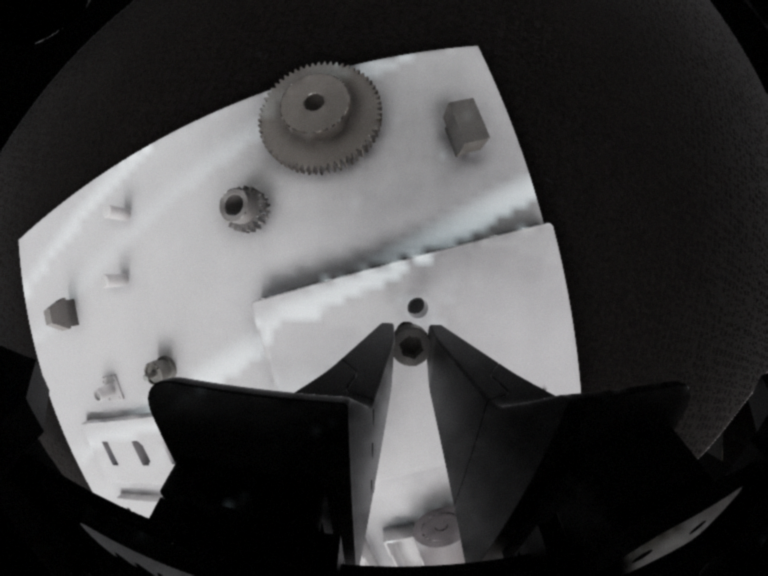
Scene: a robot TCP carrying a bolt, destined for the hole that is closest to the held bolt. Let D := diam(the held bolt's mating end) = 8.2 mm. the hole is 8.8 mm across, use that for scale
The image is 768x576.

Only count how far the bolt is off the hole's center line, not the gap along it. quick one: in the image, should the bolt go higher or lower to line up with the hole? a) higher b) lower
a
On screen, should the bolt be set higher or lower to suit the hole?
higher
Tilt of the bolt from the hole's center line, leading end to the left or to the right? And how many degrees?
0.7° right
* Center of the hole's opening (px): [417, 307]
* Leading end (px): [406, 331]
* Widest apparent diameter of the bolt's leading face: 21 px
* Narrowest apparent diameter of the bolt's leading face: 20 px
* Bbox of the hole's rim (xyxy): [407, 297, 427, 317]
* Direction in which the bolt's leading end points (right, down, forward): [0.01, -0.04, 1.00]
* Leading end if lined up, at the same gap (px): [421, 312]
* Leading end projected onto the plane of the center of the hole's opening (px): [403, 325]
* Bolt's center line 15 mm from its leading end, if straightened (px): [409, 339]
